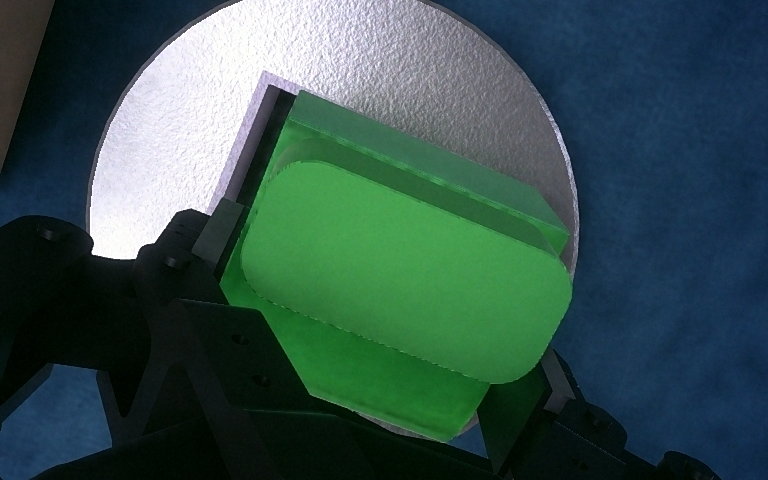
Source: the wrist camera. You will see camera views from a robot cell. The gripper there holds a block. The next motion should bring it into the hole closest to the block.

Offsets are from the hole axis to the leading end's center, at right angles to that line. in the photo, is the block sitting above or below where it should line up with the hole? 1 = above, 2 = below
2
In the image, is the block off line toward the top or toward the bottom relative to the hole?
Toward the bottom
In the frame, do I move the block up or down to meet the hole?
up
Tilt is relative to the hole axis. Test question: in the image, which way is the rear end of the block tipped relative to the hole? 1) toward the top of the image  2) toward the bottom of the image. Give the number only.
2
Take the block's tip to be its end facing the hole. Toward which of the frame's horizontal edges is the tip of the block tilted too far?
Toward the top edge
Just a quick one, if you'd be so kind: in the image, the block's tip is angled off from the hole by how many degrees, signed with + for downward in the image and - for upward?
-10°
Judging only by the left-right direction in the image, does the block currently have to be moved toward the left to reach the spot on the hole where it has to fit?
Yes
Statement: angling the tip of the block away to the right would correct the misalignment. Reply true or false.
true
